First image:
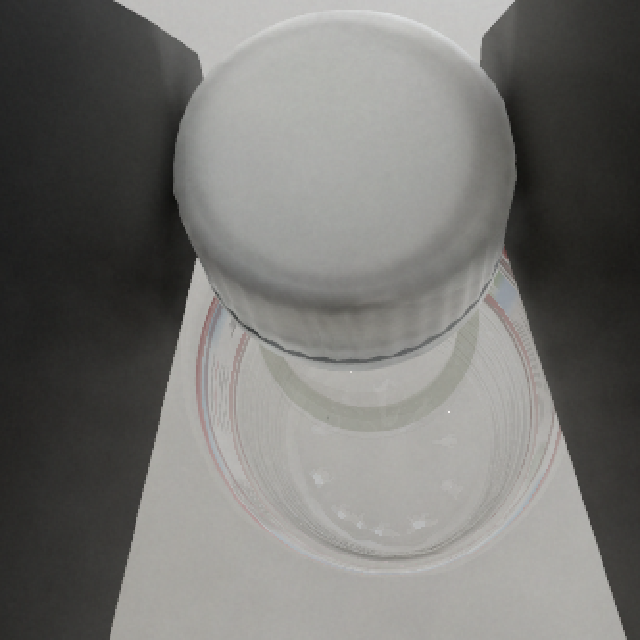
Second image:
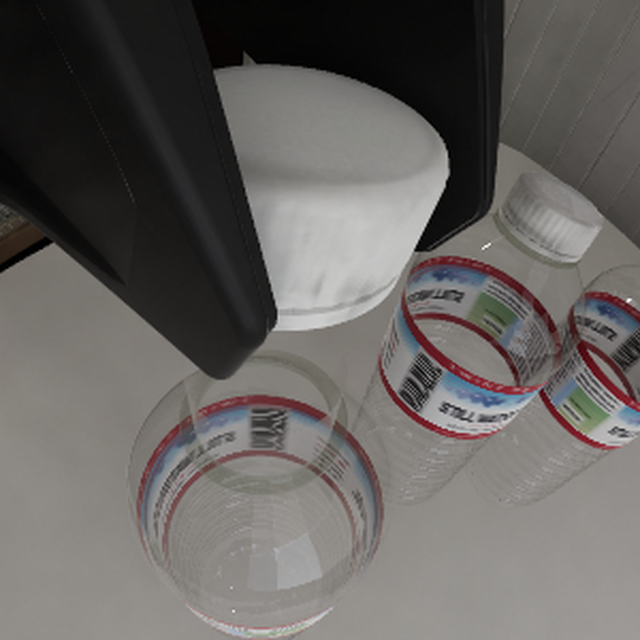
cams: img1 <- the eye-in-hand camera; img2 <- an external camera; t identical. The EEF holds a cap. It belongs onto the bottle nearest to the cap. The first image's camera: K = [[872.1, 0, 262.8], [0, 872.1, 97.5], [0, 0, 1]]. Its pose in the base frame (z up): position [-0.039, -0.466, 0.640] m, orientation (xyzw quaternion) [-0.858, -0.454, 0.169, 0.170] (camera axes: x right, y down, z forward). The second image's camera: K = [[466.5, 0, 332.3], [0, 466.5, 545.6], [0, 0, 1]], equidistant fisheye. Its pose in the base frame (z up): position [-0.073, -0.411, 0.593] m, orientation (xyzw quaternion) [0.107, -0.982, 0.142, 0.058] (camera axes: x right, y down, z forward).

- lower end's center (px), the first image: [348, 218]
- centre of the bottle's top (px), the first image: [364, 311]
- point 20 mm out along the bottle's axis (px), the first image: [358, 271]
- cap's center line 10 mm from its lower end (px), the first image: [343, 168]
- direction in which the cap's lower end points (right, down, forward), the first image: [0.13, 0.54, 0.83]
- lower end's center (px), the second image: [274, 229]
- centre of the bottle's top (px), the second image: [263, 412]
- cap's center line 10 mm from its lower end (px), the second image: [288, 154]
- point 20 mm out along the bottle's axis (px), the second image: [266, 337]
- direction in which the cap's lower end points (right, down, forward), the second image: [-0.21, 0.19, 0.96]
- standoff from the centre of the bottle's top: 38.4 mm
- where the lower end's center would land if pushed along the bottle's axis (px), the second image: [265, 412]
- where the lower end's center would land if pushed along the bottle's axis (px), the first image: [362, 311]
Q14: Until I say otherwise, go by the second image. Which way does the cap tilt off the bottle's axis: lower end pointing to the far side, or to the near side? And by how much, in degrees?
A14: far side, 4.7°
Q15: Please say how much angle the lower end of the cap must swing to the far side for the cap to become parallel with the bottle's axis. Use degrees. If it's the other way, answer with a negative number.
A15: -4.7
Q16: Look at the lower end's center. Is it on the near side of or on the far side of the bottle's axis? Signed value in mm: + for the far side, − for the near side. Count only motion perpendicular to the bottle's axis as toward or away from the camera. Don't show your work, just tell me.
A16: 0.1
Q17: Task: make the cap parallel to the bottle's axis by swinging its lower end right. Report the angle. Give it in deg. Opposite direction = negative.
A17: 3.9
